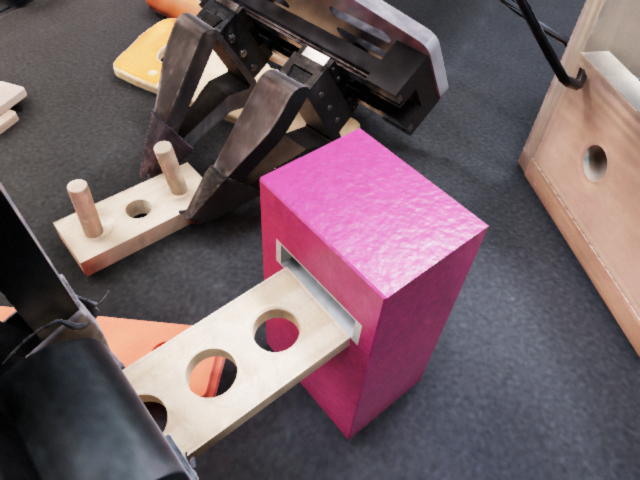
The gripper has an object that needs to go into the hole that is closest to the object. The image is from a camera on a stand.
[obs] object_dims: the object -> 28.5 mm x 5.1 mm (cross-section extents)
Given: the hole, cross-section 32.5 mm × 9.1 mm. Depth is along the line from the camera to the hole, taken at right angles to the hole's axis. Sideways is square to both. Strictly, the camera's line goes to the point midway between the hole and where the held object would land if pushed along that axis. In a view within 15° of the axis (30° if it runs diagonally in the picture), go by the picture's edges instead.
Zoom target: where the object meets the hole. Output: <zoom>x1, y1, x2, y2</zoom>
<zoom>100, 140, 440, 480</zoom>
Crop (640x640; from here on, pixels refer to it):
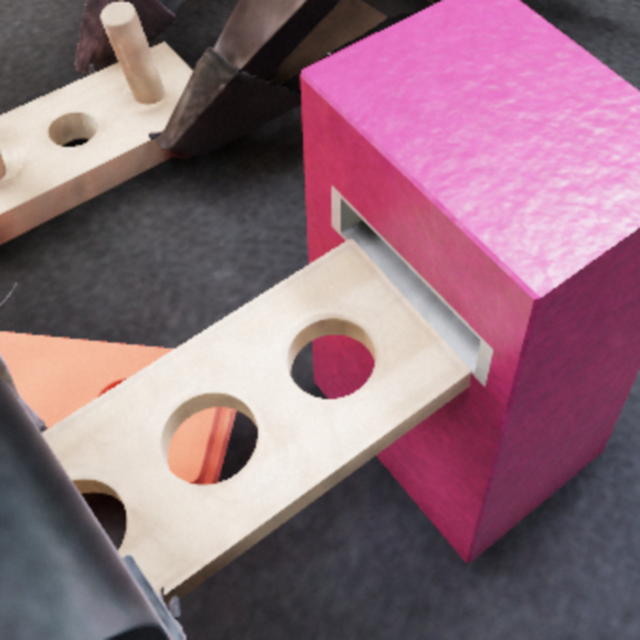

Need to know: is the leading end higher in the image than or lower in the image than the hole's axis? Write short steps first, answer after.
Leading end at [409, 309], hole at [405, 282]
Gap along the axis ≈ 1.9 mm
Pushed straight in, it lands at [419, 302]
Its miss has a component of 24.5 px toward the bottom of the picture
Scale that way ≈ 6.68 px/mm
Offset = 24.5 / 6.68 = 3.7 mm
So: lower

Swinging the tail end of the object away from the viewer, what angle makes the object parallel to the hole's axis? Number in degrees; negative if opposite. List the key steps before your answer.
Leading end at [409, 309]
30 mm back along its center line: [238, 426]
If it were straight, that would be at [239, 422]
The difference has a component of 3.9 px away from the viewer
At about 1.46 px/mm, that's 3.9 / 1.46 = 2.7 mm
Its tail end leans asin(2.7 / 30) = 5° that way, so its leading end points toward the viewer
So: -5

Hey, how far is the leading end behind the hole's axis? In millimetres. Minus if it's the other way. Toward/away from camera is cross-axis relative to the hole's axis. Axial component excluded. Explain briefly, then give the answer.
Leading end at [409, 309], hole at [405, 282]
Gap along the axis ≈ 1.9 mm
Pushed straight in, it lands at [419, 302]
Its miss has a component of 1.1 px toward the viewer
Scale that way ≈ 2.62 px/mm
Offset = 1.1 / 2.62 = 0.4 mm
So: -0.4
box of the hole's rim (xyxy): [340, 197, 480, 373]
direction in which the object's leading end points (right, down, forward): [0.79, -0.49, 0.36]
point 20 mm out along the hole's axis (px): [296, 353]
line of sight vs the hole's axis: 67°
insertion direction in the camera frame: [0.77, -0.46, 0.44]
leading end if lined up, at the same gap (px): [395, 289]
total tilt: 5°
